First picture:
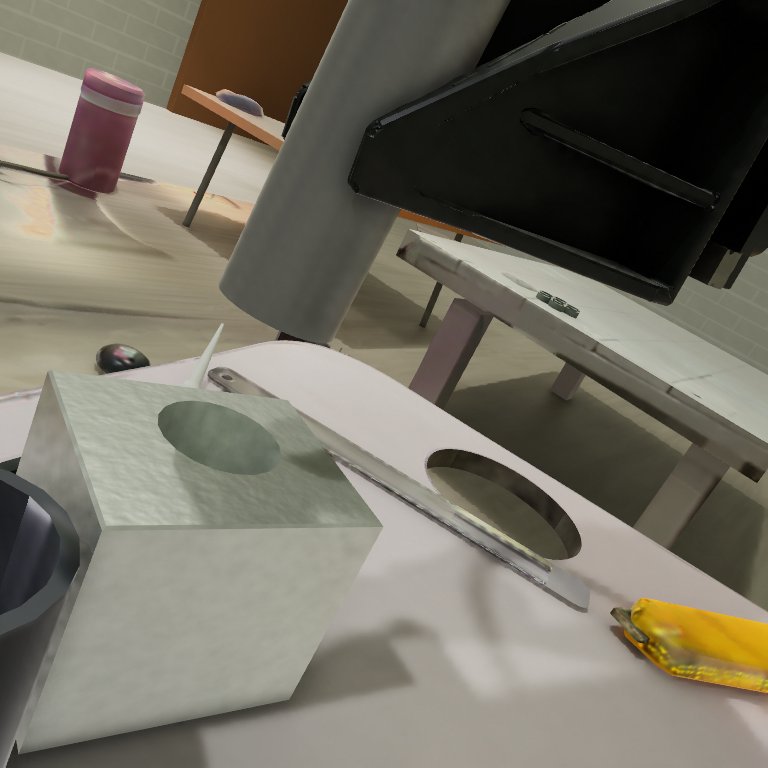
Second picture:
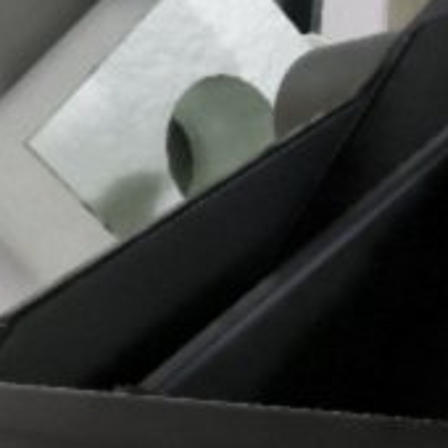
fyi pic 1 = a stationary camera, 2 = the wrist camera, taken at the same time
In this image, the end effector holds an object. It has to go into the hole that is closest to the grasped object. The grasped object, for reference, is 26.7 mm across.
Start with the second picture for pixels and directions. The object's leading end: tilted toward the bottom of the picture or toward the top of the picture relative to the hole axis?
up

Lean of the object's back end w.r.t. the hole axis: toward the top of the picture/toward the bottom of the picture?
down

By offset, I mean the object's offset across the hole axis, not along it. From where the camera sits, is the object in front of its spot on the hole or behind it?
in front

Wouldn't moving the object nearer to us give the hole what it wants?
No

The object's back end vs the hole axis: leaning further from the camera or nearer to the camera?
nearer
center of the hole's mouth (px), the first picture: (221, 435)
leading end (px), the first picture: (277, 310)
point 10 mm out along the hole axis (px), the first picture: (236, 399)
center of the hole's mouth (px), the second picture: (228, 145)
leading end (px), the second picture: (335, 123)
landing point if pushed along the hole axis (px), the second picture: (226, 146)
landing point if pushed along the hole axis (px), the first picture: (224, 436)

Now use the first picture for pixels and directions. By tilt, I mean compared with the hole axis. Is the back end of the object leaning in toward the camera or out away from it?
away
